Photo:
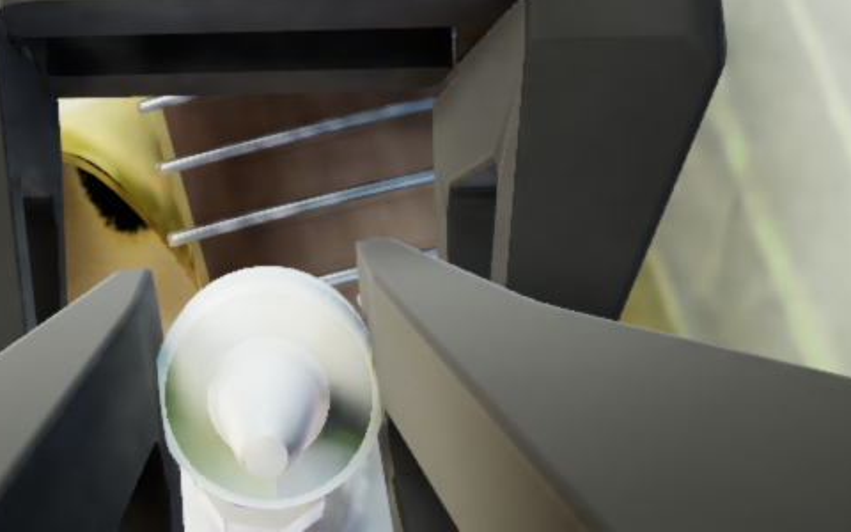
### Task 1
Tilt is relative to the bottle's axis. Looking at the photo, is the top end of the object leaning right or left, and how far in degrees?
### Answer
Left, 2°

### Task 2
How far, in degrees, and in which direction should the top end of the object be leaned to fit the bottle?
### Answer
2° to the right

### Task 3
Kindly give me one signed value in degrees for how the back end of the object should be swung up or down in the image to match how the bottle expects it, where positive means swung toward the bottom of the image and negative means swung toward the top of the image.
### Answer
-23°

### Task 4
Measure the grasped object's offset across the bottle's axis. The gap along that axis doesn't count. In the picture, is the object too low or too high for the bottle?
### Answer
It's too high in the picture.

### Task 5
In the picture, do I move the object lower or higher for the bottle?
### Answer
Move it lower in the picture.
